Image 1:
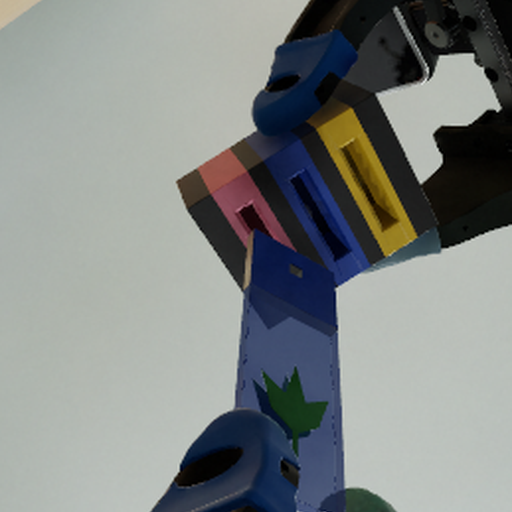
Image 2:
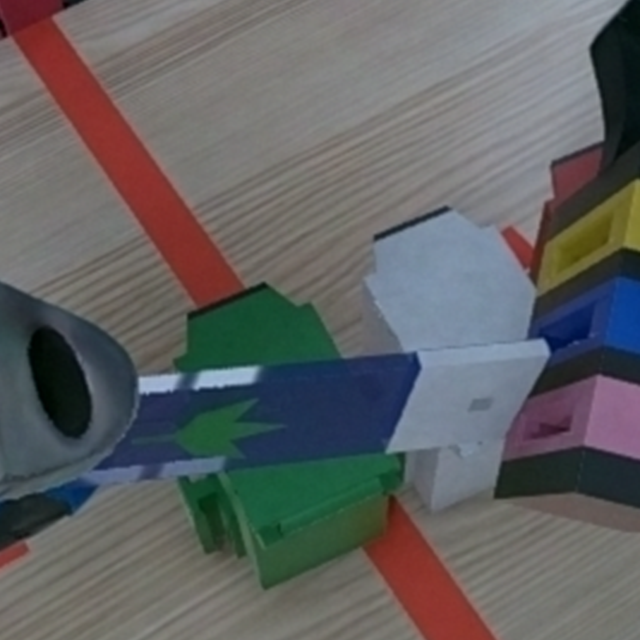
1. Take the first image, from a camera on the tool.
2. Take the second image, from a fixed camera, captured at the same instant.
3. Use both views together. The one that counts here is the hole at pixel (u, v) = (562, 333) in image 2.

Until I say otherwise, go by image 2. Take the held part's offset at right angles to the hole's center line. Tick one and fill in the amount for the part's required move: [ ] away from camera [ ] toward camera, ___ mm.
Away from camera, 5.3 mm
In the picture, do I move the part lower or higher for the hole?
Move it higher in the picture.
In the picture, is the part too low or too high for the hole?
It's too low in the picture.
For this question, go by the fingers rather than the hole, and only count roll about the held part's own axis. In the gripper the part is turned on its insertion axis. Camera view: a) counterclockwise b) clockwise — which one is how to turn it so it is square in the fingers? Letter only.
b
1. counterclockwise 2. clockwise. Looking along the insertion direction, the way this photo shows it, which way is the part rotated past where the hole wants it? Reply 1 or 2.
1
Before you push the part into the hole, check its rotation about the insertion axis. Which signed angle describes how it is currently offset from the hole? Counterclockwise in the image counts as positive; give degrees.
+28°
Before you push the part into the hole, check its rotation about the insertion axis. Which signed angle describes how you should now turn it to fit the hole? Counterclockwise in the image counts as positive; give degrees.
-28°
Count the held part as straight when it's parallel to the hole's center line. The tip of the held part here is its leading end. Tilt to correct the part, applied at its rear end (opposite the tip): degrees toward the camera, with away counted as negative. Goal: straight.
-11°
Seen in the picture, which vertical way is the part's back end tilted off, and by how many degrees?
Down, 18°
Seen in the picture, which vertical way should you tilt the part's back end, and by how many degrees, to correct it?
Up, 18°
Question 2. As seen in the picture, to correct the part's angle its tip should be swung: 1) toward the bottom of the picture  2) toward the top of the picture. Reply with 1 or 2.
1
